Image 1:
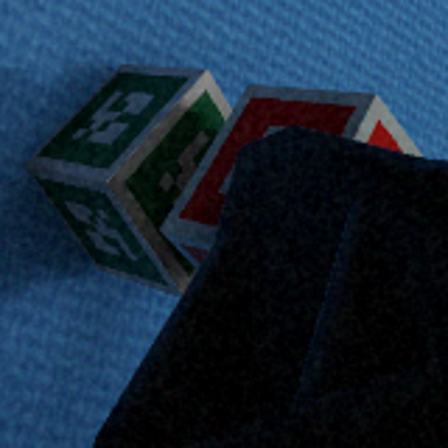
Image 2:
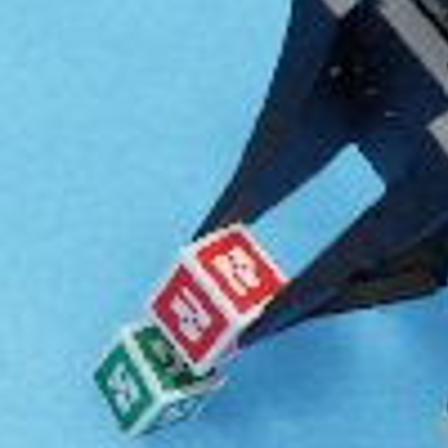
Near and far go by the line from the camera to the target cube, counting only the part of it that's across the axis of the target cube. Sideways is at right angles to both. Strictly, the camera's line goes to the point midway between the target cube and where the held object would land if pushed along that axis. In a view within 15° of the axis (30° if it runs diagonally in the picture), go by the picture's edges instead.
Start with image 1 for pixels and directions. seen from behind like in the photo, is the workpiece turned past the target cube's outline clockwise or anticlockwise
anticlockwise

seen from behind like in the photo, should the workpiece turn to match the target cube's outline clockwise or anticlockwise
clockwise

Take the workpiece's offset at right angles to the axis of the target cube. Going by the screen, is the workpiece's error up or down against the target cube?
The error is down on the screen.
